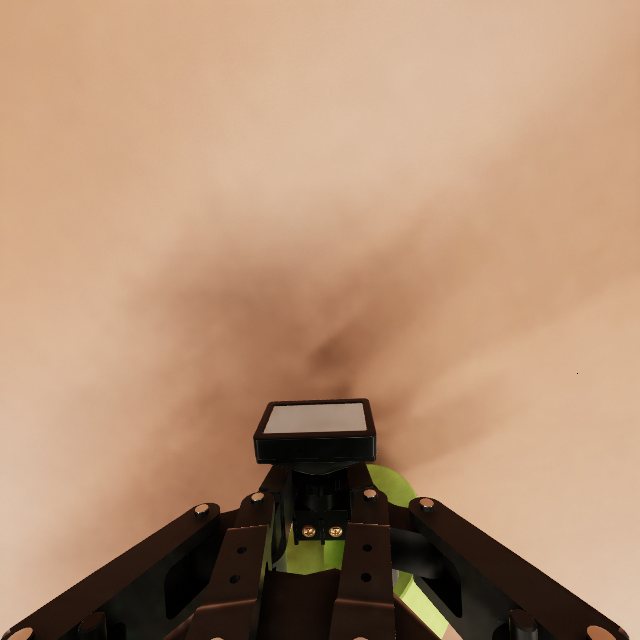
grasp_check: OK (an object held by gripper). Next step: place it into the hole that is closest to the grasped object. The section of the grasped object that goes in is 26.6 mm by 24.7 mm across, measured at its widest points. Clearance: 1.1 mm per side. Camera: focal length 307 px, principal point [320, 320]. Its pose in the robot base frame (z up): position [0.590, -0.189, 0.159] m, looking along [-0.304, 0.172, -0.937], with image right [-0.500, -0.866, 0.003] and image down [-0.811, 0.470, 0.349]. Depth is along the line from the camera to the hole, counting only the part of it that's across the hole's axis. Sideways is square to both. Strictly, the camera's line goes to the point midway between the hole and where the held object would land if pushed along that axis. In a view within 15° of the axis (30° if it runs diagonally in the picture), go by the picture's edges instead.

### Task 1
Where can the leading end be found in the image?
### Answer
[324, 523]
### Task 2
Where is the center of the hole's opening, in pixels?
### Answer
[348, 531]
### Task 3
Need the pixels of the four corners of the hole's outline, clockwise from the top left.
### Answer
[323, 515], [370, 496], [379, 550], [323, 570]
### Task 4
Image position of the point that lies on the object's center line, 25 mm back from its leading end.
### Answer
[320, 480]
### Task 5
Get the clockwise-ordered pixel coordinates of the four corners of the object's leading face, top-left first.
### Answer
[300, 505], [349, 504], [352, 545], [294, 545]
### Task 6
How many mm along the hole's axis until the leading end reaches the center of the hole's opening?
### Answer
9.5 mm
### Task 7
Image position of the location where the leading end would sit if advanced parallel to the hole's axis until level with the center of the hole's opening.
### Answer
[333, 535]
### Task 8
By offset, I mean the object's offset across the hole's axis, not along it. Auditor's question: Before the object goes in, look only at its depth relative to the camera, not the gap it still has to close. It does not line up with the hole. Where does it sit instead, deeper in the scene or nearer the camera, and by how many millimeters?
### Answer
Deeper in the scene, 5.6 mm
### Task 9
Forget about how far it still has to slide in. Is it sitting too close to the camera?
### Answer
No
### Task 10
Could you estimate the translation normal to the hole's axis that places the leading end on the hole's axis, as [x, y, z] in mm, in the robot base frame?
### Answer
[0.0, -8.8, 1.0]
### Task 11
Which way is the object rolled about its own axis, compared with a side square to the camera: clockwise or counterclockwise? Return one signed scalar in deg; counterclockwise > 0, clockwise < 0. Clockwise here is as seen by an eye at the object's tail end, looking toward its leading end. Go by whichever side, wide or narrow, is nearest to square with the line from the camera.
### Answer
-5.9
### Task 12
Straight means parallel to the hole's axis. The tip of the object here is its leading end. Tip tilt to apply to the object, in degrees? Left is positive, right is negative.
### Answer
-26.5°
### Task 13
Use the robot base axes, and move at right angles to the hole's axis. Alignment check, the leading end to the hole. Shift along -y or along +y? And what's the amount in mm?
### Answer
8.8 mm -y
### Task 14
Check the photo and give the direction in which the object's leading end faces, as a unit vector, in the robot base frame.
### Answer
[-0.89, 0.44, 0.14]
